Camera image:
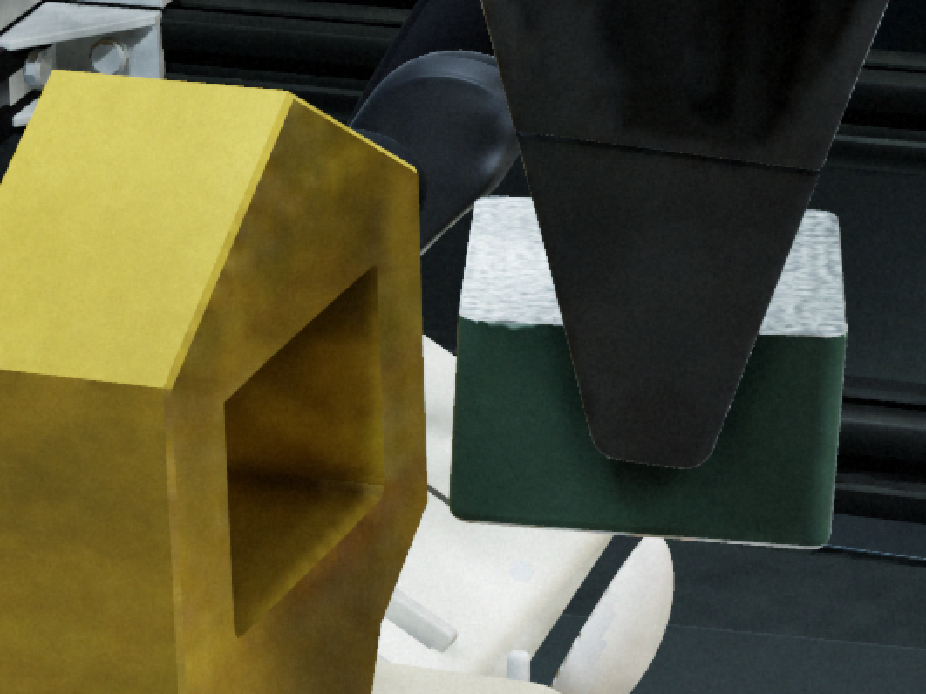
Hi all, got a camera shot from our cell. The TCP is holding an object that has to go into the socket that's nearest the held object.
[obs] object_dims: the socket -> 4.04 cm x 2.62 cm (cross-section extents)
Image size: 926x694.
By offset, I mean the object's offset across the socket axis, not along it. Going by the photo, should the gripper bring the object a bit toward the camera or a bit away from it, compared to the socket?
A bit away from the camera, 2.4 mm.

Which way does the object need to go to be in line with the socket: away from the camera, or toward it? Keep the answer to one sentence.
It needs to go away from the camera.

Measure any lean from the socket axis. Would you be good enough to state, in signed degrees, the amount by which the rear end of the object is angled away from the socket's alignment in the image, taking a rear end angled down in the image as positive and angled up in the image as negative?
-3°

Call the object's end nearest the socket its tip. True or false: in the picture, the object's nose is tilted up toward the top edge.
False

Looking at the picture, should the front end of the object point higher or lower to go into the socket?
higher

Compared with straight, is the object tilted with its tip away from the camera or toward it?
It's tilted with its tip toward the camera.

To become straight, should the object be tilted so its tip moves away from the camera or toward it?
It should be tilted so its tip moves away from the camera.

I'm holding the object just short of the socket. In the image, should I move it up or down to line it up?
down
